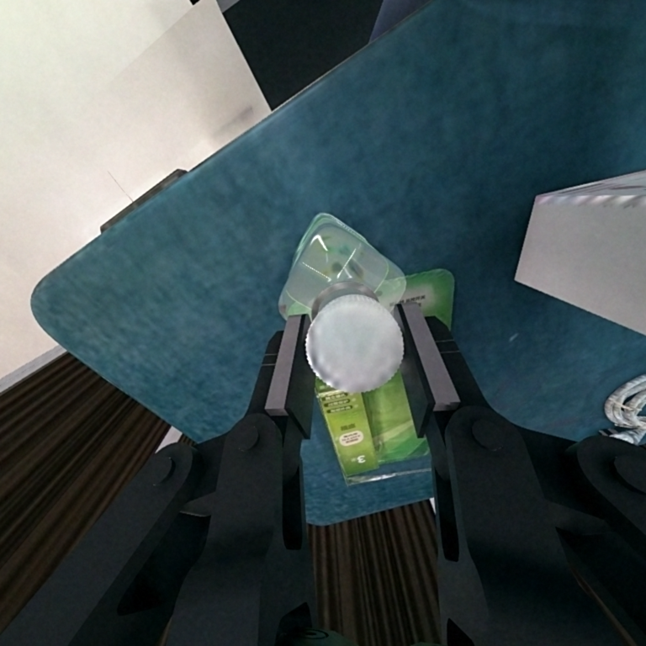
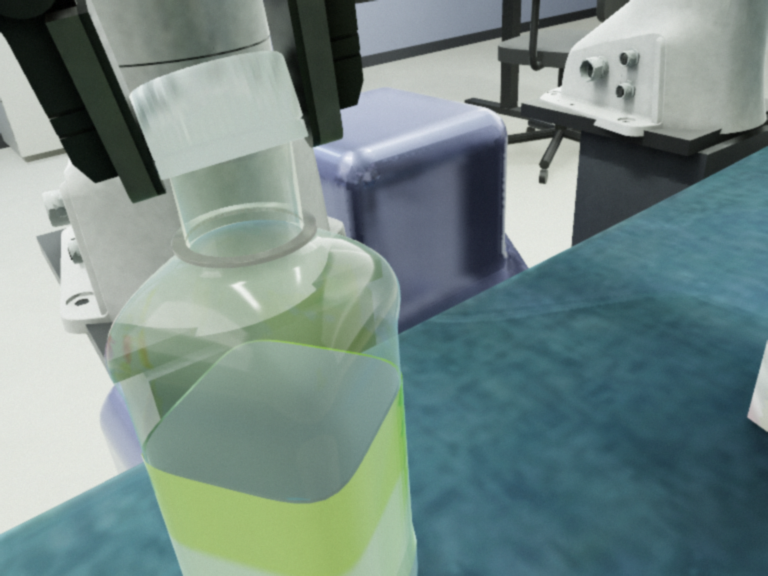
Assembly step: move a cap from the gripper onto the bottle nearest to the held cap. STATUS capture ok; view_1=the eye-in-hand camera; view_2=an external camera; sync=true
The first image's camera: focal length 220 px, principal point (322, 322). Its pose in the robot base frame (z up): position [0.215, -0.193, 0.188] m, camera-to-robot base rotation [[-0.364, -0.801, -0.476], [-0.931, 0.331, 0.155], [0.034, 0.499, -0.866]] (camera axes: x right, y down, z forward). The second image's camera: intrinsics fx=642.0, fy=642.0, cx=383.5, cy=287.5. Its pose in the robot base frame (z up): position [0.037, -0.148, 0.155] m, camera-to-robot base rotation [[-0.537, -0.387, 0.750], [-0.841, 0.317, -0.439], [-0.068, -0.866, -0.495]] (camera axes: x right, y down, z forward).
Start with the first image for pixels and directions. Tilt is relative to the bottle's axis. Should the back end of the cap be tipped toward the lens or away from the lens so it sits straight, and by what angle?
Away from the lens, 18°
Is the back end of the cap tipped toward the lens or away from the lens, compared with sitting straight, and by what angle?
Toward the lens, 18°
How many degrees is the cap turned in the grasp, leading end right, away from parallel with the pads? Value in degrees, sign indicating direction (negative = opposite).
0
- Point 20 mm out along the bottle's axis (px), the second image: (227, 141)
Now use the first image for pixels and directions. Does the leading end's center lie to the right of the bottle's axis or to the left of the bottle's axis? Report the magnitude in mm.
0.8 mm right
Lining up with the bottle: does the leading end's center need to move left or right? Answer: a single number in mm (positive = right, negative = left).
-0.8
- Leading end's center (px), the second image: (235, 158)
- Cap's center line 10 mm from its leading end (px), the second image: (219, 110)
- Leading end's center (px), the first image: (353, 334)
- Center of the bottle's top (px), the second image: (244, 229)
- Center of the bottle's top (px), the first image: (345, 315)
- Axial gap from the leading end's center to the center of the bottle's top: 16.3 mm
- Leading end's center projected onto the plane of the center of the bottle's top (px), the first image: (347, 315)
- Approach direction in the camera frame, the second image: [0.07, 0.87, 0.50]
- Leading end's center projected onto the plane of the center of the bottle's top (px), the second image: (249, 229)
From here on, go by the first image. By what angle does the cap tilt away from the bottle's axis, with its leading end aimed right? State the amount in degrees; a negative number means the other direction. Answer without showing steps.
4
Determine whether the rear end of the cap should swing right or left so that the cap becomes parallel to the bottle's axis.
Right
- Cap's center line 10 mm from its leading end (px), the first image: (353, 342)
